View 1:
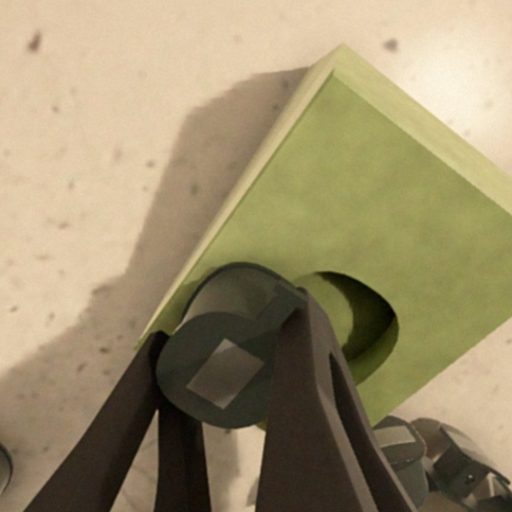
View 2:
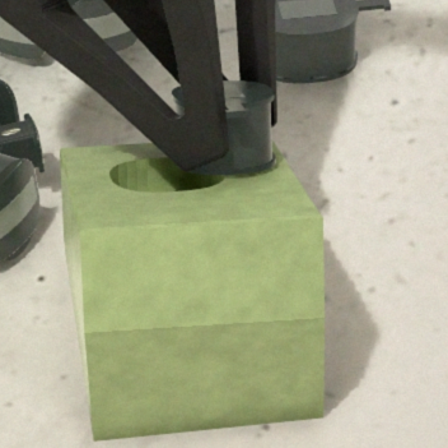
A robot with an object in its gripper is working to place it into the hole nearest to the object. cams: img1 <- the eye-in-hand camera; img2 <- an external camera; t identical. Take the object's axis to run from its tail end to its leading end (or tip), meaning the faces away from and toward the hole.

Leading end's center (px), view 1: [244, 320]
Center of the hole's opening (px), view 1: [321, 338]
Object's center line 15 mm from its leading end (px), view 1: [229, 359]
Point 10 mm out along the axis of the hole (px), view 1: [317, 364]
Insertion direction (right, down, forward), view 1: [0.19, -0.56, 0.80]
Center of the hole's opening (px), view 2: [166, 174]
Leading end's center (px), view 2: [224, 161]
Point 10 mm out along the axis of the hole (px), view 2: [165, 139]
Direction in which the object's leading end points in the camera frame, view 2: [0.05, 0.97, 0.22]
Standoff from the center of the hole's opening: 0.4 mm
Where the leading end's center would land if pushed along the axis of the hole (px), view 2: [224, 163]
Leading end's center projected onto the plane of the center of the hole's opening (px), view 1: [244, 319]
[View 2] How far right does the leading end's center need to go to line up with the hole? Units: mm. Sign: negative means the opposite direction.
-16.5
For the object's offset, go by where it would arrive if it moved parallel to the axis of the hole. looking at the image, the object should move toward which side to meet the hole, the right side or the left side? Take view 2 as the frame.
the left side
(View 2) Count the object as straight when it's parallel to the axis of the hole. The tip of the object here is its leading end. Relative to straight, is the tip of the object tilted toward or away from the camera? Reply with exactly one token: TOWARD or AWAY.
TOWARD
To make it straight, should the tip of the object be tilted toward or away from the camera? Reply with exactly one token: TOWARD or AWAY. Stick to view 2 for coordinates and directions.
AWAY
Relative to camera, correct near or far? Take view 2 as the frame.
Near
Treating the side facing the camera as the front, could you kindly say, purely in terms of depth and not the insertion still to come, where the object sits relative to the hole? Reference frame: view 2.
Behind it
